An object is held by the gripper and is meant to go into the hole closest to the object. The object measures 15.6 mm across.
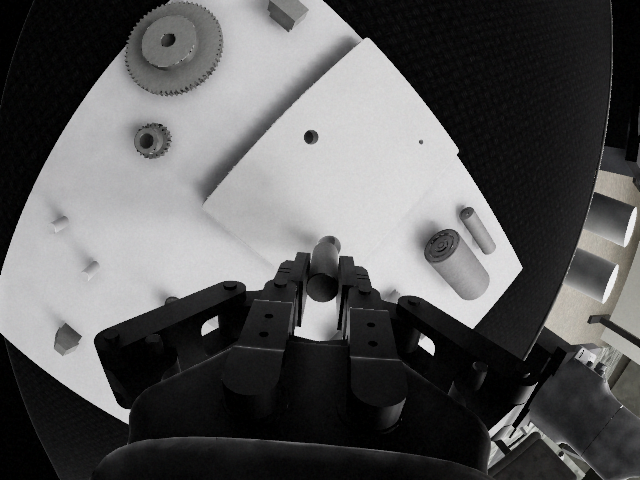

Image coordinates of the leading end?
(325, 253)
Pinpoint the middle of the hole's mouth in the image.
(328, 247)
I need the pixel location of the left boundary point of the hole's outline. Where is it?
(315, 248)
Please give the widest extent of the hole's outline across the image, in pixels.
26 px
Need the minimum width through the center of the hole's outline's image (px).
23 px
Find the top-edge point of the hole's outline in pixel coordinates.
(328, 235)
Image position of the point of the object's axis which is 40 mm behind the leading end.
(322, 280)
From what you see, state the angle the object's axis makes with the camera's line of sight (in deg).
20 degrees
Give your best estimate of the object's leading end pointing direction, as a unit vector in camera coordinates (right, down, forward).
[0.05, -0.29, 0.96]
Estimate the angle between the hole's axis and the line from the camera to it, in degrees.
25 degrees
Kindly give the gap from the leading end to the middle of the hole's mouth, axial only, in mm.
10.9 mm
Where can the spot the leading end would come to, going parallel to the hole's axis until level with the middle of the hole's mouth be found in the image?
(321, 247)
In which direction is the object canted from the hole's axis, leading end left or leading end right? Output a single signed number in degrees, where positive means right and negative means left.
16
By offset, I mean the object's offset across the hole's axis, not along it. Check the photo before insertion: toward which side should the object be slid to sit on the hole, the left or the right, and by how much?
The right, 5.0 mm
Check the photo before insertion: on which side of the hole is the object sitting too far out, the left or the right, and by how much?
The left, 5.0 mm
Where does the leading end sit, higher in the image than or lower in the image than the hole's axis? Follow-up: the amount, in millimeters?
higher, 0.5 mm
